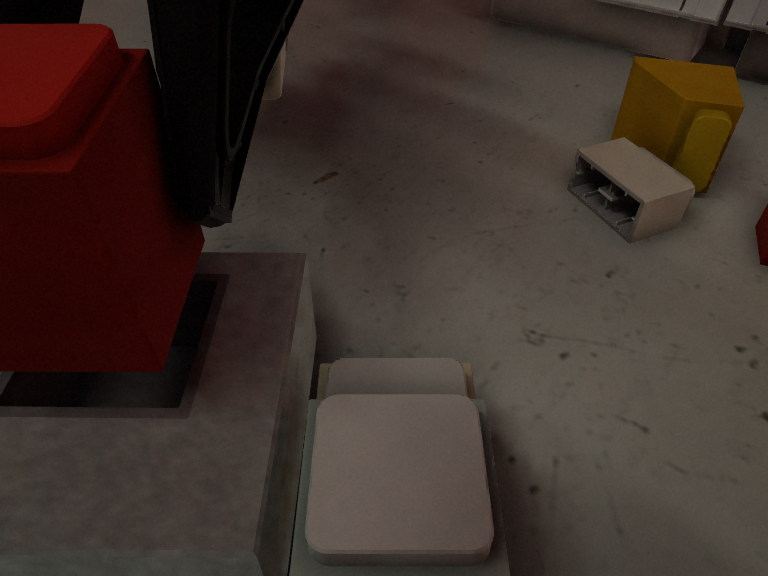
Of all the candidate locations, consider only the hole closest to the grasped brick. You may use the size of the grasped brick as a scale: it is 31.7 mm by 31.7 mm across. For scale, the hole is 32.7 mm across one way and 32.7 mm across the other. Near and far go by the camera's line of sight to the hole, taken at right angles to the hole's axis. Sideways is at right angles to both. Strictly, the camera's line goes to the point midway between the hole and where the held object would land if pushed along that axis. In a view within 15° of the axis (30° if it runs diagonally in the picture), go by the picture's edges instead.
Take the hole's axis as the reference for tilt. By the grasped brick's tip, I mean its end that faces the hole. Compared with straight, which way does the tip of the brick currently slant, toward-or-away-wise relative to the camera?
Away from the camera

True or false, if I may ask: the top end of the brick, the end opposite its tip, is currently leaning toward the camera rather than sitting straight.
True

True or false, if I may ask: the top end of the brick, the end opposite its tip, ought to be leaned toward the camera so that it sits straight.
False

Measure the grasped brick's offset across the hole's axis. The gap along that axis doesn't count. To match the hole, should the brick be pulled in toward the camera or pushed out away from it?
Pushed out
